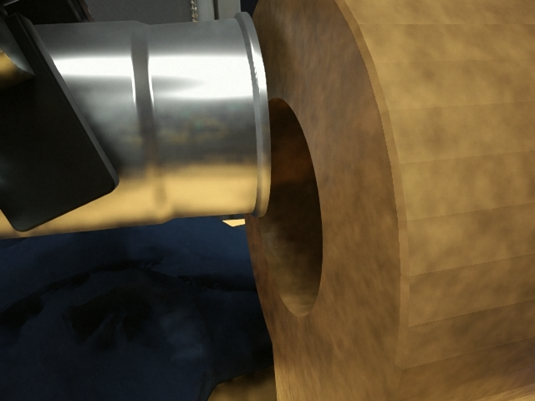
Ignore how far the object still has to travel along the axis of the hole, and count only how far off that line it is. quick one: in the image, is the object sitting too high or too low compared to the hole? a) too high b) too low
a
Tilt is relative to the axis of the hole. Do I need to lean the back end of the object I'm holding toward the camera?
Yes.
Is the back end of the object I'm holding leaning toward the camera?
No.
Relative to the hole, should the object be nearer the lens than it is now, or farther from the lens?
Nearer
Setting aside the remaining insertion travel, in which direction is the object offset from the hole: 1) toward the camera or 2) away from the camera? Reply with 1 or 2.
2
